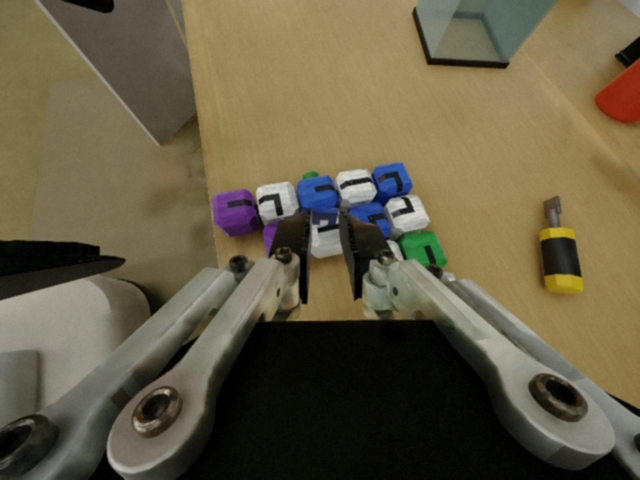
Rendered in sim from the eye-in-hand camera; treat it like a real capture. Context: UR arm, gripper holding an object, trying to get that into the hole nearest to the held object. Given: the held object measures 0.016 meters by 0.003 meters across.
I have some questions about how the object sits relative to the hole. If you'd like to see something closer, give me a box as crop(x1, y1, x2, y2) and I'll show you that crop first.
crop(260, 170, 360, 270)
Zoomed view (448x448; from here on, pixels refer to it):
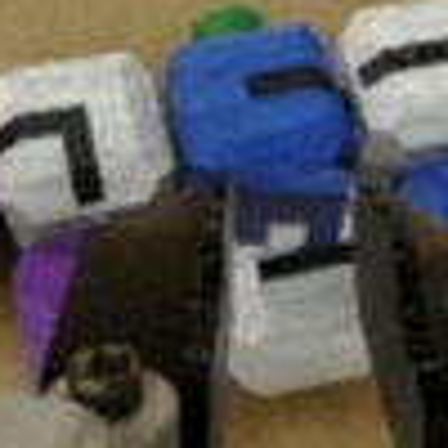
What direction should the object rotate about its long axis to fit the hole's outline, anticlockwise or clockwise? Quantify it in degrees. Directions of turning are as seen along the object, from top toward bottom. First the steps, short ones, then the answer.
Across its bottom, its midline runs from (236, 242) to (335, 243)
Matched to the hole, that would run from (237, 253) to (333, 232)
So it's rolled about 14° clockwise
Answer: 14° anticlockwise
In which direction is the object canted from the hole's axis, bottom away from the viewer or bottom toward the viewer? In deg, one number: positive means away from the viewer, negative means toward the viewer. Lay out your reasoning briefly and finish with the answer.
If it were straight, the object would be seen about 24° from end-on
It's seen about 21° from end-on
Its top leans 24 - 21 = 3° toward the viewer, so its bottom points away from the viewer
Answer: +3
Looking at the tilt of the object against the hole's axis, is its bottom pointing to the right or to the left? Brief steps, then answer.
Bottom at (285, 243)
20 mm back along its center line: (290, 188)
If it were straight, that would be at (299, 183)
The difference has a component of 7.7 px to the left
At about 7.5 px/mm, that's 7.7 / 7.5 = 1.0 mm
Its top leans asin(1.0 / 20) = 3° that way, so its bottom points to the right
Answer: Right
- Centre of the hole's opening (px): (311, 258)
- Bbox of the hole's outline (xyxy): [258, 238, 363, 278]
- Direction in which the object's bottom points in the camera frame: [-0.01, 0.30, 0.95]
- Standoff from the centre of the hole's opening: 5.1 mm
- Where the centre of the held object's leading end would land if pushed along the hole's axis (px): (282, 256)
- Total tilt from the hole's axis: 4°
